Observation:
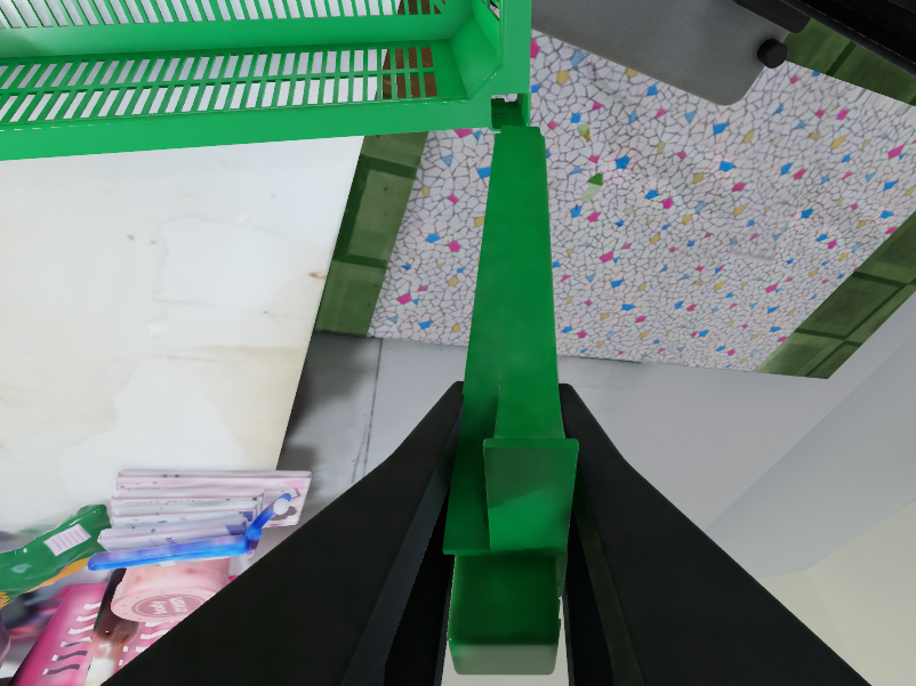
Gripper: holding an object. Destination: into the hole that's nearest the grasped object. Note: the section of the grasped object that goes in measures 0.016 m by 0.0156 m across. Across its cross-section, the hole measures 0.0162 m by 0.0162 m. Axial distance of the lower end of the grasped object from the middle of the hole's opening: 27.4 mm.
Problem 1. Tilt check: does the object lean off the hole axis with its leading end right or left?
right
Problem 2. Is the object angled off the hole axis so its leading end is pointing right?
yes
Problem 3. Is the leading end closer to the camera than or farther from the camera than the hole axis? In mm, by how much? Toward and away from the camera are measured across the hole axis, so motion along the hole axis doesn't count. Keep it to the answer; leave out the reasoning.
0.8 mm farther
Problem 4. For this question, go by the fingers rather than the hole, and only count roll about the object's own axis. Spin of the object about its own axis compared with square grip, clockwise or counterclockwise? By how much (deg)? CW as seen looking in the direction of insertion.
1° counterclockwise
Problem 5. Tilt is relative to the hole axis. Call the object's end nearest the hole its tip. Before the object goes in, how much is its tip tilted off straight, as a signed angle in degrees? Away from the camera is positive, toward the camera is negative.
+8°
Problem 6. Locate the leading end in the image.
[520, 144]
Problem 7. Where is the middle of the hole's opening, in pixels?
[509, 111]
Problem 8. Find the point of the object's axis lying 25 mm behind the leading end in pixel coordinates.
[519, 173]
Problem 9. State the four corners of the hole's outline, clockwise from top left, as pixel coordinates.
[490, 95], [527, 92], [526, 126], [491, 129]
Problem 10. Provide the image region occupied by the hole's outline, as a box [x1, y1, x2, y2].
[490, 92, 527, 129]
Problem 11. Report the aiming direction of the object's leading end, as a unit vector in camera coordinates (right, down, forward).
[0.00, -0.61, 0.80]
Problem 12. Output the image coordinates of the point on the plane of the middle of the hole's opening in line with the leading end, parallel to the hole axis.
[509, 112]
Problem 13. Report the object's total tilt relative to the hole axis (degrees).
12
